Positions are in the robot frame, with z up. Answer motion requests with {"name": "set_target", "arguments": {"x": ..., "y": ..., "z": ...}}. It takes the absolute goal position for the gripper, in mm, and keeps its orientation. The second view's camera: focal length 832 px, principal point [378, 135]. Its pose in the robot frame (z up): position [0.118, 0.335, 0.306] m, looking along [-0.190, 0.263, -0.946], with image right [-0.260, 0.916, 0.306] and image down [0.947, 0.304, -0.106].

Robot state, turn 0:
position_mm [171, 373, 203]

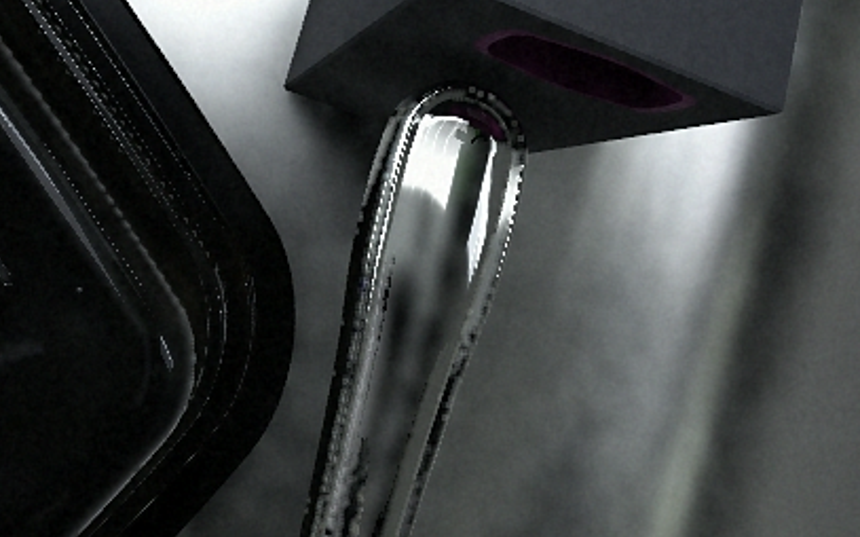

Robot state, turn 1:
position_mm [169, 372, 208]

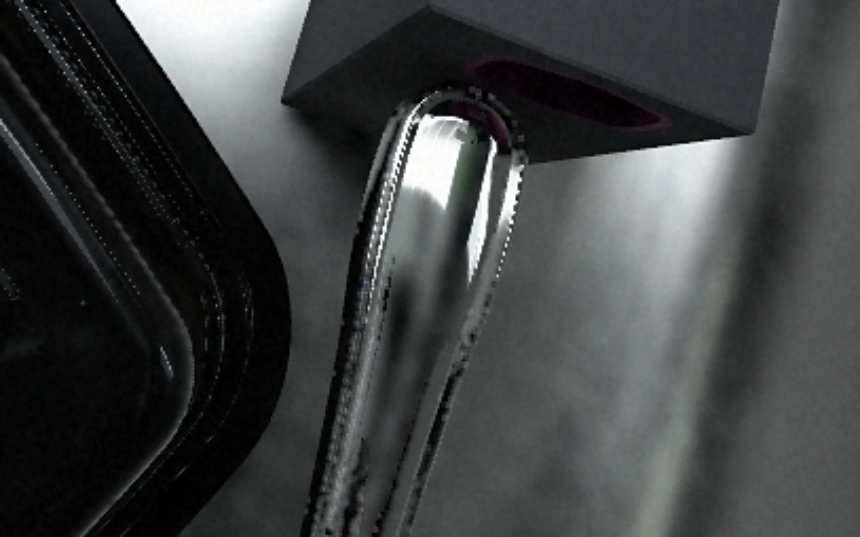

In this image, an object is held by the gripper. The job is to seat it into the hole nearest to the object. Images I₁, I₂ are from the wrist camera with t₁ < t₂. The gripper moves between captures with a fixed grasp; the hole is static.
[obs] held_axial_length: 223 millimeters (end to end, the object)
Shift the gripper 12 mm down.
{"name": "set_target", "arguments": {"x": 169, "y": 372, "z": 196}}
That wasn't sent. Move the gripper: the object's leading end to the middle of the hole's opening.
{"name": "set_target", "arguments": {"x": 169, "y": 381, "z": 217}}
